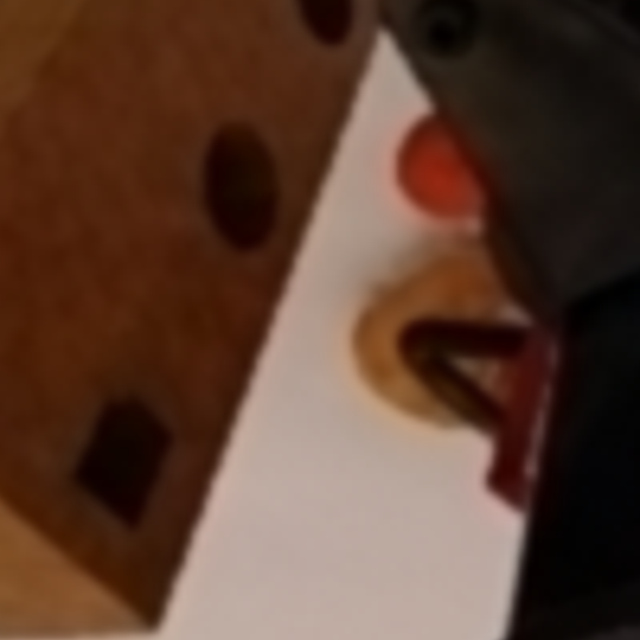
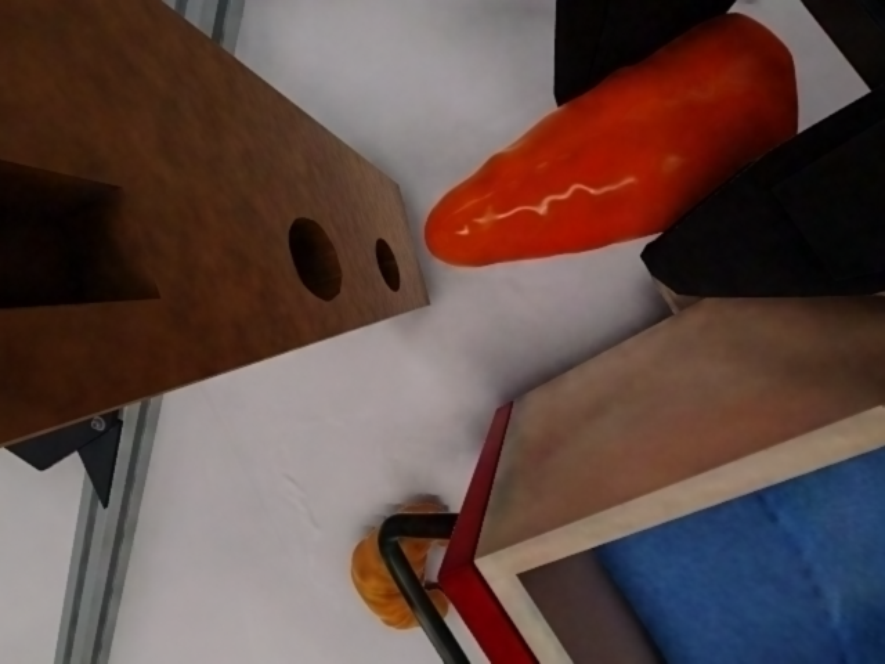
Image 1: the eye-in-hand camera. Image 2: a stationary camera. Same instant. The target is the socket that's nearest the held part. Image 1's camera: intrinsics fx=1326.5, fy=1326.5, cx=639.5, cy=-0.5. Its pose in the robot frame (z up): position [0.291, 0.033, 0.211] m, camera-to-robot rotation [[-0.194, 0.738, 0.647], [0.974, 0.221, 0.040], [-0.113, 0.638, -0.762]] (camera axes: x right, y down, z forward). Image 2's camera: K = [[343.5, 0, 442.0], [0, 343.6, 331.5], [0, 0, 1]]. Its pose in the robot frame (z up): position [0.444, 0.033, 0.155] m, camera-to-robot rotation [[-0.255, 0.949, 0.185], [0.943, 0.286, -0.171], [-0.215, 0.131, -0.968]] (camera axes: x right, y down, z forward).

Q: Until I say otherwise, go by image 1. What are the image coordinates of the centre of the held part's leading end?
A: [402, 181]

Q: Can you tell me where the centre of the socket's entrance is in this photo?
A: [242, 186]

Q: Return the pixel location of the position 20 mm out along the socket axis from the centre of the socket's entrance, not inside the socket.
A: [361, 167]

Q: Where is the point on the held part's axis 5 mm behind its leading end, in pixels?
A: [432, 171]

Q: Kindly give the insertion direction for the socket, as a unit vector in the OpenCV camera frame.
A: [-0.94, 0.18, 0.29]

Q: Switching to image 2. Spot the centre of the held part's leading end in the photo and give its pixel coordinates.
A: [426, 245]

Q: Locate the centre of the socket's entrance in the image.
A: [317, 259]

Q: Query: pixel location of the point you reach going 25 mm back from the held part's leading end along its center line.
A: [545, 196]

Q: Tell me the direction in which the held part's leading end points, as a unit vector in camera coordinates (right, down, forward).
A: [-0.93, 0.35, 0.14]

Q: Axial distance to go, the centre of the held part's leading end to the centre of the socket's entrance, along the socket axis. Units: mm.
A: 24.7 mm

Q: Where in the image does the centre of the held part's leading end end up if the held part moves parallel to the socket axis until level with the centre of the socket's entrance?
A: [322, 277]

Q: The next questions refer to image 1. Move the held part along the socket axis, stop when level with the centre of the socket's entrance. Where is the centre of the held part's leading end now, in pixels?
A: [255, 204]

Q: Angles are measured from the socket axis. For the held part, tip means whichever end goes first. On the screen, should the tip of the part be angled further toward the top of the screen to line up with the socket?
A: Yes

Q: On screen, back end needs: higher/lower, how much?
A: Lower, 9°

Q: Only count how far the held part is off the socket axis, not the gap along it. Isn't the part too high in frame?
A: No

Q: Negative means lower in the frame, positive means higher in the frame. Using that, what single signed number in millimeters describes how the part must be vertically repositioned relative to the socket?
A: +3.0 mm

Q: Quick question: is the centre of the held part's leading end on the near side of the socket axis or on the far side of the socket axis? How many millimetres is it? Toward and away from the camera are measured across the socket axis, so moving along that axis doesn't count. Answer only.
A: far side, 2.8 mm

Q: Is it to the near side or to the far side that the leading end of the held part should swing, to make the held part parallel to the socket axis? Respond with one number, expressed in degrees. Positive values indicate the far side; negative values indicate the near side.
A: 0
